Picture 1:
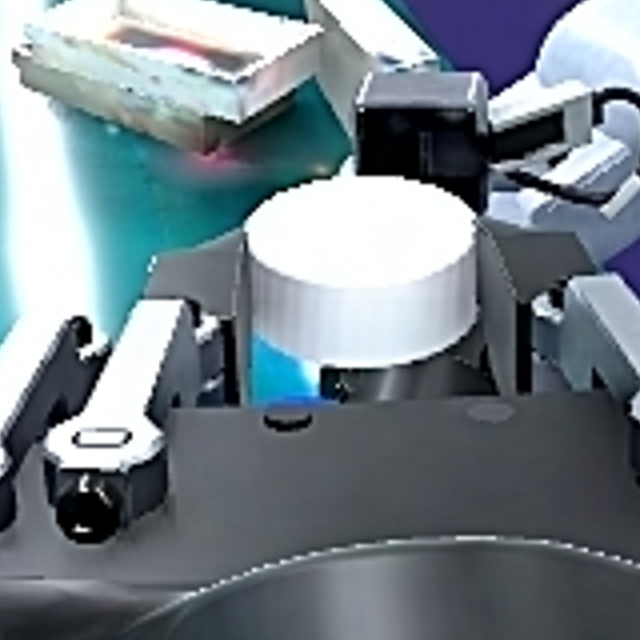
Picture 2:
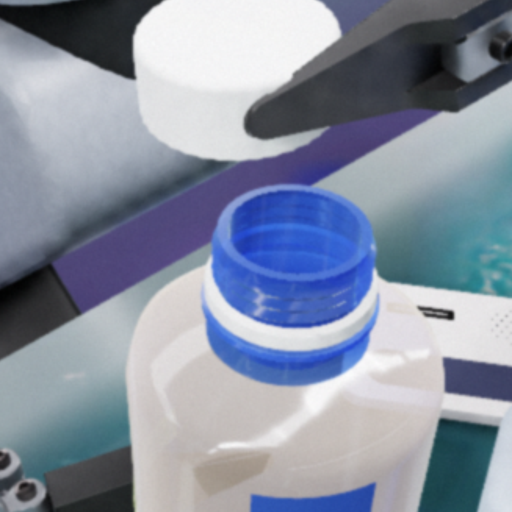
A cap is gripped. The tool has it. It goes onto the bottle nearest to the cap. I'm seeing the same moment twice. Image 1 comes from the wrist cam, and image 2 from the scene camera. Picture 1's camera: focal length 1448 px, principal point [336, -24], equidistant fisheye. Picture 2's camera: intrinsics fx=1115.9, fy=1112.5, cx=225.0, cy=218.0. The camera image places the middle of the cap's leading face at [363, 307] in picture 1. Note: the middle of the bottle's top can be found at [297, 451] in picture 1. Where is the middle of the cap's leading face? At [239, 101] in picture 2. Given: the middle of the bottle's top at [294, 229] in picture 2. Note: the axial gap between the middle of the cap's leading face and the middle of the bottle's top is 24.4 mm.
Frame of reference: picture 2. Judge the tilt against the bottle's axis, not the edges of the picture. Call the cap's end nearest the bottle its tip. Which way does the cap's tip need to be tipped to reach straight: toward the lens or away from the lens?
Toward the lens, by 2.4°.
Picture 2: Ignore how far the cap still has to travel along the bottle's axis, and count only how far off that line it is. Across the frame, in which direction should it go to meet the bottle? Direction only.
right
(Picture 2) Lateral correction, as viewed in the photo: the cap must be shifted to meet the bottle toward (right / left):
Right
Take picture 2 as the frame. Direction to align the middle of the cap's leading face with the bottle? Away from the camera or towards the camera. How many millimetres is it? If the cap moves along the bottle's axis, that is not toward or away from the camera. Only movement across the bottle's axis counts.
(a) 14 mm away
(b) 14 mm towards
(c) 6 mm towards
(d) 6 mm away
c
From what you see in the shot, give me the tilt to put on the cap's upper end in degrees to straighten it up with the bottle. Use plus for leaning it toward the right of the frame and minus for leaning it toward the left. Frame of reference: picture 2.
4.0°
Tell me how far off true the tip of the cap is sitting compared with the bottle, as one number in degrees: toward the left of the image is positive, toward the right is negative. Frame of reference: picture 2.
-4.0°
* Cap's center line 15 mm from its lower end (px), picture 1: [360, 224]
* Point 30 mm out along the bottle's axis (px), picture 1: [287, 304]
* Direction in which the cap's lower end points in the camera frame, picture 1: [0.03, 0.96, 0.29]
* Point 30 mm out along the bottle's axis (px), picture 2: [305, 96]
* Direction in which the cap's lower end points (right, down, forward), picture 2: [0.05, 0.76, 0.64]
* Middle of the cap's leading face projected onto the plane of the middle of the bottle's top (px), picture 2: [235, 206]
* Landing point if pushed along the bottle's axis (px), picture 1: [367, 424]
